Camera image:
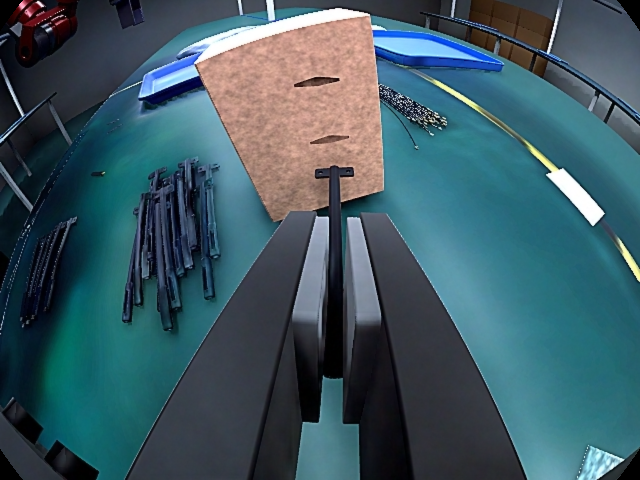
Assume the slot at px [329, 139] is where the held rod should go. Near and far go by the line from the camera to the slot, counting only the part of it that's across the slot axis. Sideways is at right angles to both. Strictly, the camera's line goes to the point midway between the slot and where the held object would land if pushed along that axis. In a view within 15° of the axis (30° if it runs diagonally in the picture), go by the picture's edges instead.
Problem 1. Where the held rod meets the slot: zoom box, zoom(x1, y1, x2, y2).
zoom(260, 120, 440, 300)
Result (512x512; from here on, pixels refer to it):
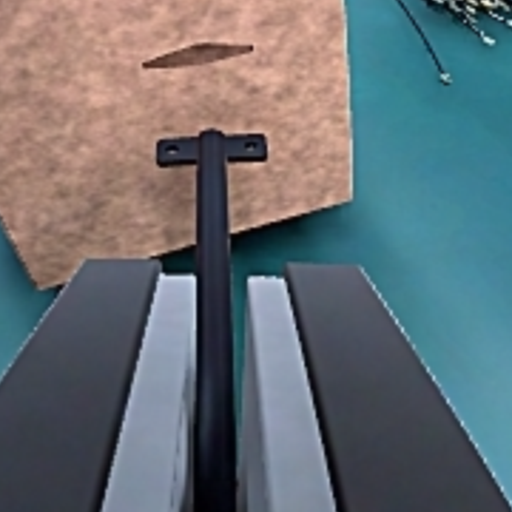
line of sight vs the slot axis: 33°
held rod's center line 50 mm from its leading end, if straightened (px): (306, 379)
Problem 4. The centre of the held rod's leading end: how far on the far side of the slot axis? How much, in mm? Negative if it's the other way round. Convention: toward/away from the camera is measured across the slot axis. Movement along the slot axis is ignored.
10
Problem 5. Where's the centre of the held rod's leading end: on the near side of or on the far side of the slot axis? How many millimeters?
far side, 10 mm
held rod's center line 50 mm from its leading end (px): (213, 354)
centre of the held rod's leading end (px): (211, 137)
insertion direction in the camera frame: [-0.20, -0.78, 0.60]
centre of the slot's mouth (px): (198, 54)
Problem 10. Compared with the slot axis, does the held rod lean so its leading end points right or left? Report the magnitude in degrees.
right, 10°
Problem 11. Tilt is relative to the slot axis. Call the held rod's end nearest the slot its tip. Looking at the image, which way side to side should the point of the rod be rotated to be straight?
Left
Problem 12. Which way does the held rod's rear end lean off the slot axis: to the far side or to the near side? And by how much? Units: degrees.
near side, 12°
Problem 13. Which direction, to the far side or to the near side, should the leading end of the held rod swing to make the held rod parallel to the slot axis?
near side
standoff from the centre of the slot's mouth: 9 mm
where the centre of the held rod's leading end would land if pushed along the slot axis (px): (198, 106)
